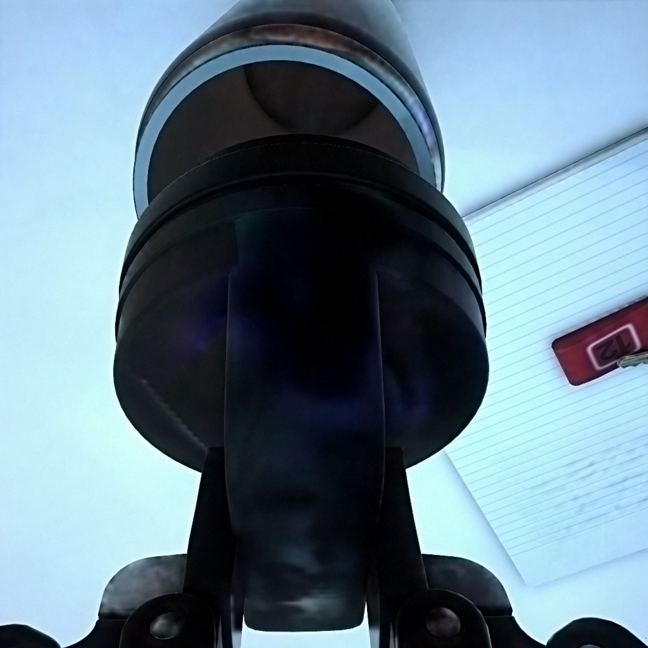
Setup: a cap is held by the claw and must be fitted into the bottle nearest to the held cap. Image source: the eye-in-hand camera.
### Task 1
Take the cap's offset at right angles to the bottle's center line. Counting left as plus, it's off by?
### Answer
-6.8 mm

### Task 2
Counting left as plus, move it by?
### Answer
6.8 mm

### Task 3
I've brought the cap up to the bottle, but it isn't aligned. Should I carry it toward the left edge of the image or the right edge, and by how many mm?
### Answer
The left edge, 6.8 mm

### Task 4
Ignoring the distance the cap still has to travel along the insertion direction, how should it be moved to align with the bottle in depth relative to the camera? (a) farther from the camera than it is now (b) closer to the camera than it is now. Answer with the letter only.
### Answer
b

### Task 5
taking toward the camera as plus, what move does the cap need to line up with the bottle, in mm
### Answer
+3.9 mm

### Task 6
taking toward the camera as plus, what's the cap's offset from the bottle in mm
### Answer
-3.9 mm

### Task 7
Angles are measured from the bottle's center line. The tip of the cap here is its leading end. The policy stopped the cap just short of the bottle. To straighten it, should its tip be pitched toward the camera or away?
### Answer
Its tip should be pitched away from the camera.

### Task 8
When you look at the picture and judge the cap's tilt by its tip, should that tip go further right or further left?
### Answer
The tip should go further right.

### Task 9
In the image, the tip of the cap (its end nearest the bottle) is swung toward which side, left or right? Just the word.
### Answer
left
